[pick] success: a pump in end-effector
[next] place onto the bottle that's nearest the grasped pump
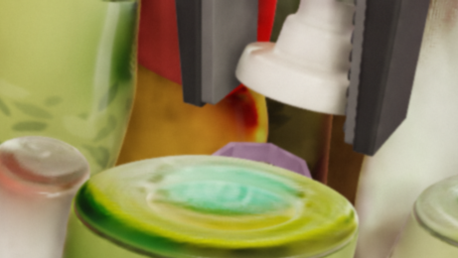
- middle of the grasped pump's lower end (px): [301, 93]
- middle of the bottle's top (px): [260, 172]
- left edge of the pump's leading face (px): [234, 76]
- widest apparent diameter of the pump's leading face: 137 px
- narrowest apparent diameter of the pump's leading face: 32 px
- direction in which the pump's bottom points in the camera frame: [-0.26, 0.91, 0.33]
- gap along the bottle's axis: 22.7 mm
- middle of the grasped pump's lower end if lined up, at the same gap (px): [276, 90]
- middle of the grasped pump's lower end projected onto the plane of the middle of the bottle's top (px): [284, 174]

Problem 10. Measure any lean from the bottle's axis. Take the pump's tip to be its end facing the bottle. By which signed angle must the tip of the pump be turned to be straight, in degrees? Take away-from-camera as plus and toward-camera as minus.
+17°

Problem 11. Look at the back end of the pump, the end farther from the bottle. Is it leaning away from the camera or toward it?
Away

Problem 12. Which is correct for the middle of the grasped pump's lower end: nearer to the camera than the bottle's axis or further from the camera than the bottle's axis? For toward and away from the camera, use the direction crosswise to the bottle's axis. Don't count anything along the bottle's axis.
further

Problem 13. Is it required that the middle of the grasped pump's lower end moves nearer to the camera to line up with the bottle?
yes

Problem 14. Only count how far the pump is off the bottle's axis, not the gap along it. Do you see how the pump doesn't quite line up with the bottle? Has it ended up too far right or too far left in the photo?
It's ended up too far right.

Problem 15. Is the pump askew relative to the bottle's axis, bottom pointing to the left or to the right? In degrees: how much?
left, 2°

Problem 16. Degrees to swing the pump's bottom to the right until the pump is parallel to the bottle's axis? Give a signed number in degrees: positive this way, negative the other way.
2
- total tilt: 17°
